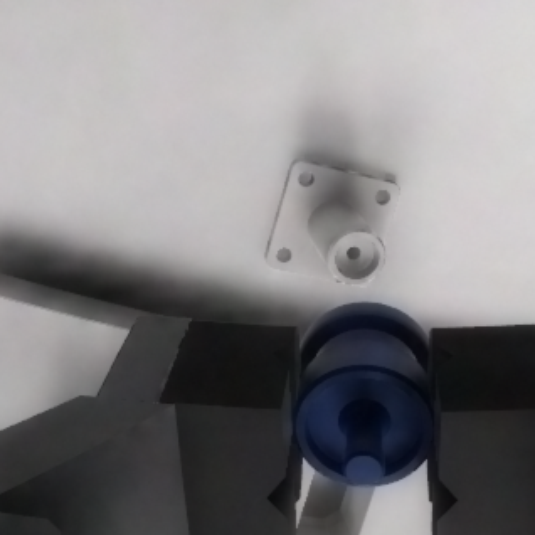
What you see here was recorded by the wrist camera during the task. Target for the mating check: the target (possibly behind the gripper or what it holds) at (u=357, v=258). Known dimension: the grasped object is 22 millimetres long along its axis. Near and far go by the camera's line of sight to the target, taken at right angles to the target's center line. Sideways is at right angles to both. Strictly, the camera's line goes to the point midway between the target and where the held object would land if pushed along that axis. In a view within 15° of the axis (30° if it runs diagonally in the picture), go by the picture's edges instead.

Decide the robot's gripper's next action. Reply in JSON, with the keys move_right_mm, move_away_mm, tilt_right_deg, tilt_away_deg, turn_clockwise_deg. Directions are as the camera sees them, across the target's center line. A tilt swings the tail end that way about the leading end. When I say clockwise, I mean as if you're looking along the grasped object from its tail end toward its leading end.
{"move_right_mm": 6.1, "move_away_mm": 3.8, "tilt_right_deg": 12, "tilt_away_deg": 9, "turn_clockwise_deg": 0}

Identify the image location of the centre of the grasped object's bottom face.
(366, 361)

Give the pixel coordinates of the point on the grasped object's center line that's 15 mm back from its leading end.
(364, 429)

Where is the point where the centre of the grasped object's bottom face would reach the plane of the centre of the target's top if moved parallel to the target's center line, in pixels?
(305, 260)
